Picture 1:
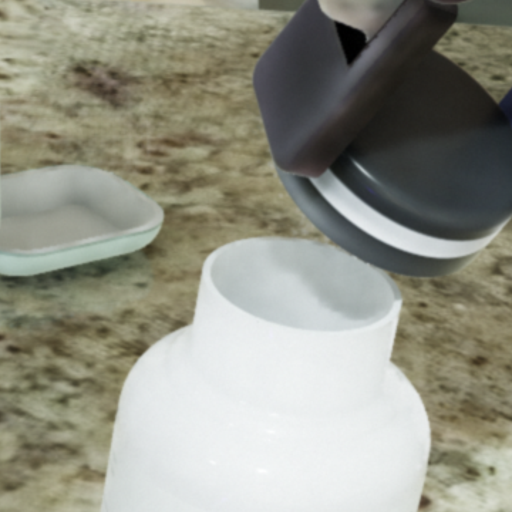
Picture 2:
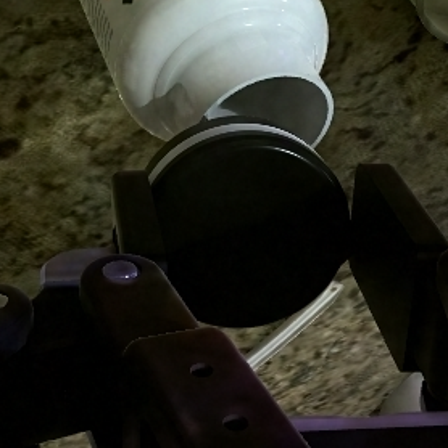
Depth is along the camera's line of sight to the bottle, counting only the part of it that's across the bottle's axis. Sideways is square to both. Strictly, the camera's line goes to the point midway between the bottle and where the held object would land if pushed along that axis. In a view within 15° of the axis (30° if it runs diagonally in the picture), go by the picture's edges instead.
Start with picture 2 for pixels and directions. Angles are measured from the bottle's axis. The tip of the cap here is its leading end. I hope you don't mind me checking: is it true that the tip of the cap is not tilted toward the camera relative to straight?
Yes
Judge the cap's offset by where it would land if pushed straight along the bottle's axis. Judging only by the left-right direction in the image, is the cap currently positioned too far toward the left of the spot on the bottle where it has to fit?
Yes
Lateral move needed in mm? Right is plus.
13.3 mm
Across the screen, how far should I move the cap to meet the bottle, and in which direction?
13.3 mm to the right
